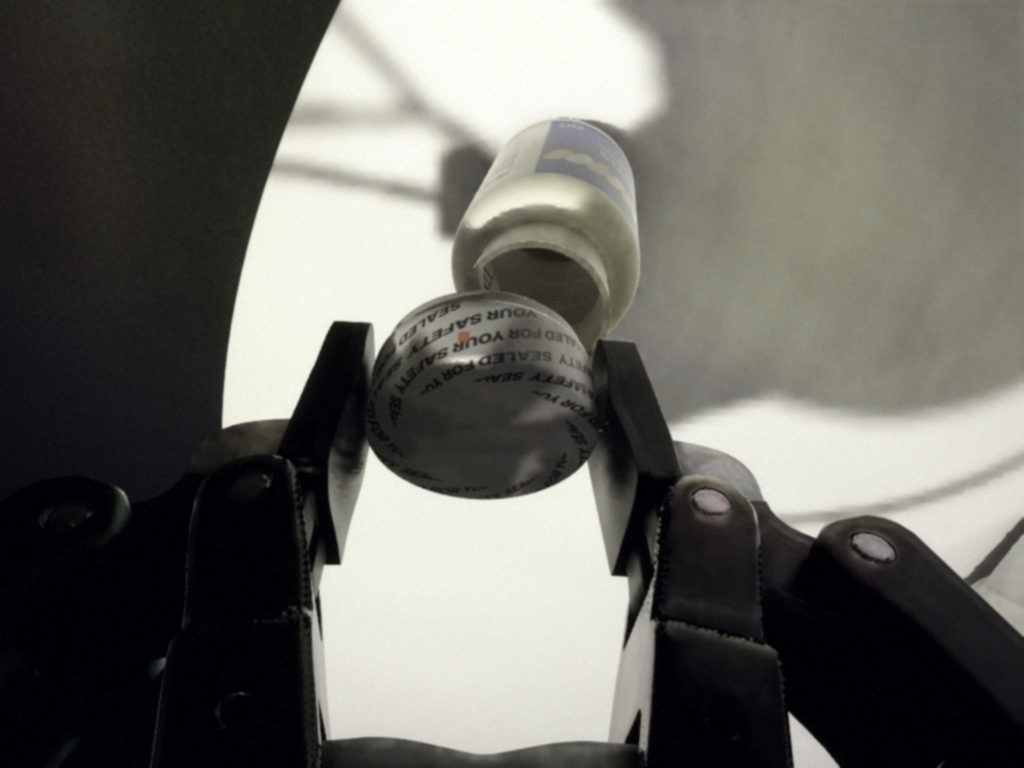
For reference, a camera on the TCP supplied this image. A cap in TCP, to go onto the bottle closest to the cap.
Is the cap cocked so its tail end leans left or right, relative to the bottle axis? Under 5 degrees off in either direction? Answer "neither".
Right
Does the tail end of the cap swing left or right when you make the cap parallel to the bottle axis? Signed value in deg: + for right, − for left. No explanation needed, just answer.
-10.1
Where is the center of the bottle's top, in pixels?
(534, 313)
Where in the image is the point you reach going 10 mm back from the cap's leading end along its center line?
(483, 406)
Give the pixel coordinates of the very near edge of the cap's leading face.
(505, 290)
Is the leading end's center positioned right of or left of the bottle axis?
Left
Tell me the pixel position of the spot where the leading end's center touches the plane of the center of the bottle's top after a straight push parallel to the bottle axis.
(502, 306)
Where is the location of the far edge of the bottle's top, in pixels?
(517, 374)
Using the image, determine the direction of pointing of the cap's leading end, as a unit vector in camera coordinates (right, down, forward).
[0.00, -0.75, 0.66]
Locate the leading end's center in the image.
(484, 365)
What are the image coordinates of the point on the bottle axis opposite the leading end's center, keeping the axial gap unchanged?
(522, 373)
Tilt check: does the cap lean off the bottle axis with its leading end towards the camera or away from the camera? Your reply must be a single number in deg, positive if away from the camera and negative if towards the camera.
-12.2
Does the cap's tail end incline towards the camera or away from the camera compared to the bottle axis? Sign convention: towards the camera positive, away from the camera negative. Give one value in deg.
-12.2
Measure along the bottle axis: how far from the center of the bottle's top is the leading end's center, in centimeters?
2.37 cm
